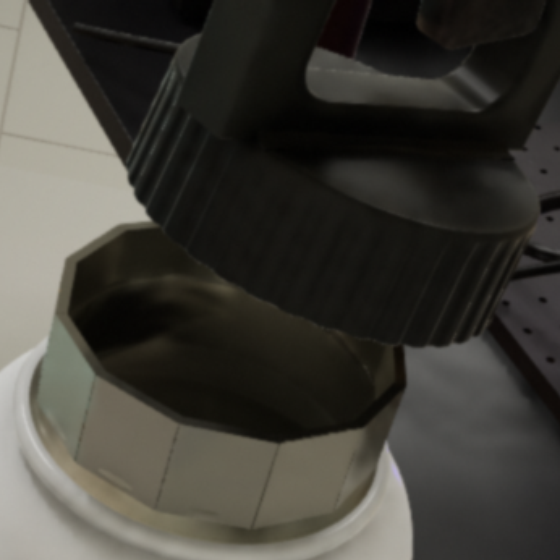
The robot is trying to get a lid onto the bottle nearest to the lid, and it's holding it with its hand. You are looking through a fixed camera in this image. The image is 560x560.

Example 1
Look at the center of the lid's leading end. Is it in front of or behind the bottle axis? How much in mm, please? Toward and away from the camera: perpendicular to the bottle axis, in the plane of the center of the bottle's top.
12.4 mm behind
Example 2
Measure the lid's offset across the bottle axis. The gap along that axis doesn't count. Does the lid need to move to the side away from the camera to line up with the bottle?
No
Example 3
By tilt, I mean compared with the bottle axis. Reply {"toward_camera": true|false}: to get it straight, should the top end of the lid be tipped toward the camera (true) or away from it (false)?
{"toward_camera": true}
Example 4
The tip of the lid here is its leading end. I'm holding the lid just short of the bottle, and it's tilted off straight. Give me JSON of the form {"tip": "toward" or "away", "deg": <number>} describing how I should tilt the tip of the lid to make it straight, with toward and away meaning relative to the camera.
{"tip": "away", "deg": 9}
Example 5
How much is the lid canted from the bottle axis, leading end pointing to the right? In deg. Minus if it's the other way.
-7
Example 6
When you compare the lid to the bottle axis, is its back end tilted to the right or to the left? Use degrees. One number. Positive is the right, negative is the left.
7
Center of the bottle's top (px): (236, 320)
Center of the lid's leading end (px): (312, 235)
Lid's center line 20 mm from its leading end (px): (359, 137)
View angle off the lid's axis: 68°
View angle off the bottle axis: 55°
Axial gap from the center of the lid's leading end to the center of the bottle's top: 13.3 mm
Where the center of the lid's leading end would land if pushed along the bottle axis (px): (294, 296)
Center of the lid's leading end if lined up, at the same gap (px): (254, 258)
